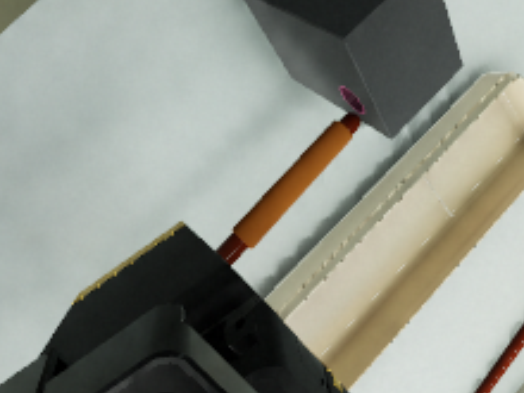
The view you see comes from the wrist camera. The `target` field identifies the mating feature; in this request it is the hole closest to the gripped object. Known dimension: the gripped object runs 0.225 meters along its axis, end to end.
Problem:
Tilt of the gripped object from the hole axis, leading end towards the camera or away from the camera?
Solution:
Away
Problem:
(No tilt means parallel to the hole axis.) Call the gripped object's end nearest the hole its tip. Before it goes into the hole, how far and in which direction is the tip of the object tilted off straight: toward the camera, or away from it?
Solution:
8° away from the camera
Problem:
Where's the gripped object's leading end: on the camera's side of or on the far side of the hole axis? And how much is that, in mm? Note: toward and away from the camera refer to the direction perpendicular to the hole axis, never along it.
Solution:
Hard to tell from this view: somewhere between 0.0 mm and 13.0 mm to the far side. I'd look again from closer, or from another side.
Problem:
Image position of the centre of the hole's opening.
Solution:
[352, 100]
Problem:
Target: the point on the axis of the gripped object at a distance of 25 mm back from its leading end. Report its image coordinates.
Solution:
[311, 164]
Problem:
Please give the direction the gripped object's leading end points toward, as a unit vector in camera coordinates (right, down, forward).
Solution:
[0.66, -0.65, 0.38]
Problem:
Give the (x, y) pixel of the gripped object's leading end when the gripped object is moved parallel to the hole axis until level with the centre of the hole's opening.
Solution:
[358, 114]
